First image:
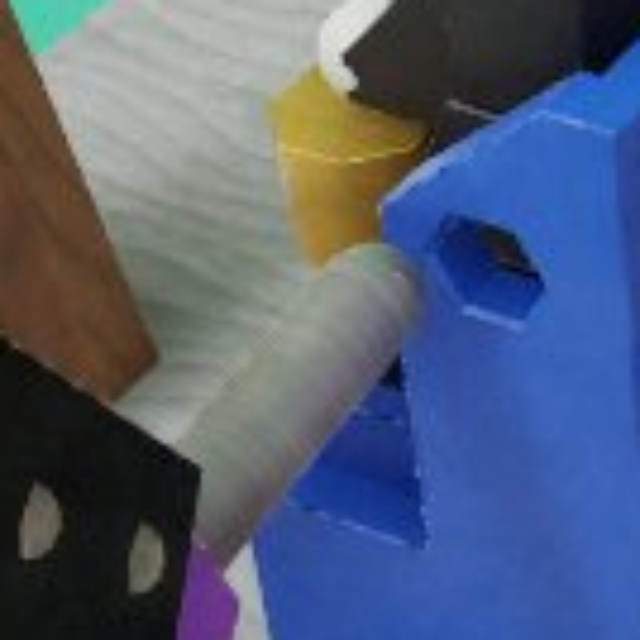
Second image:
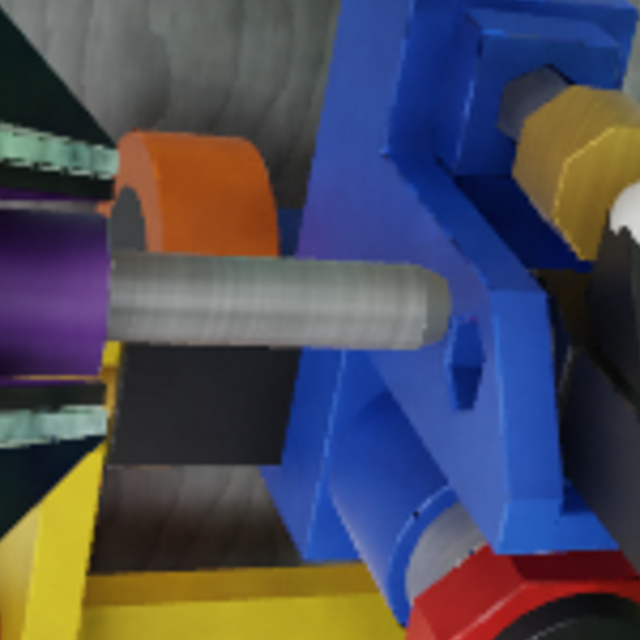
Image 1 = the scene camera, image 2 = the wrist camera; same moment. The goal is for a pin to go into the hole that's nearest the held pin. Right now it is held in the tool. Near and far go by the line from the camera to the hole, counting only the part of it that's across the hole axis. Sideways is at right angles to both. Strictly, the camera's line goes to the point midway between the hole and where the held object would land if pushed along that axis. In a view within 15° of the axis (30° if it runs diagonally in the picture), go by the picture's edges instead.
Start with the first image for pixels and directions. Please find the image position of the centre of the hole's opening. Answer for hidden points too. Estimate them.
(486, 271)

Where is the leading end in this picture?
(391, 274)

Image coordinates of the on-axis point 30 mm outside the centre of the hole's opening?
(237, 538)

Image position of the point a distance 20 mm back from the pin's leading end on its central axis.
(235, 462)

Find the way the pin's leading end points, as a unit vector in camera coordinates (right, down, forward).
[0.43, -0.61, 0.66]

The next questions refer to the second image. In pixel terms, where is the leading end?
(441, 308)

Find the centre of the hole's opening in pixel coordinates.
(464, 362)

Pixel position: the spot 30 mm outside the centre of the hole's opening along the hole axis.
(138, 354)

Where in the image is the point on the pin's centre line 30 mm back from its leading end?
(101, 295)

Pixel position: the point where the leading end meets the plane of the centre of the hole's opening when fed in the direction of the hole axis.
(477, 309)

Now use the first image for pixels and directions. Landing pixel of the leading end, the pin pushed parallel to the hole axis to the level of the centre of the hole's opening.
(418, 246)

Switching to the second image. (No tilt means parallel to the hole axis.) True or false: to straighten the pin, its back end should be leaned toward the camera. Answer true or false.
true

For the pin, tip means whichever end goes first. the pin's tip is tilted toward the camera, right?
yes

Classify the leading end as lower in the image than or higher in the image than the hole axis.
higher

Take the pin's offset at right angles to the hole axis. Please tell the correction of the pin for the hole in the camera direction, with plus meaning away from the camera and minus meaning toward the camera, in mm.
+2.8 mm

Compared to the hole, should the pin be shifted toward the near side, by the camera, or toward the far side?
Toward the far side, 2.8 mm.

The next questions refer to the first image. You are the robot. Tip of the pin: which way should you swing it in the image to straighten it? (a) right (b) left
a
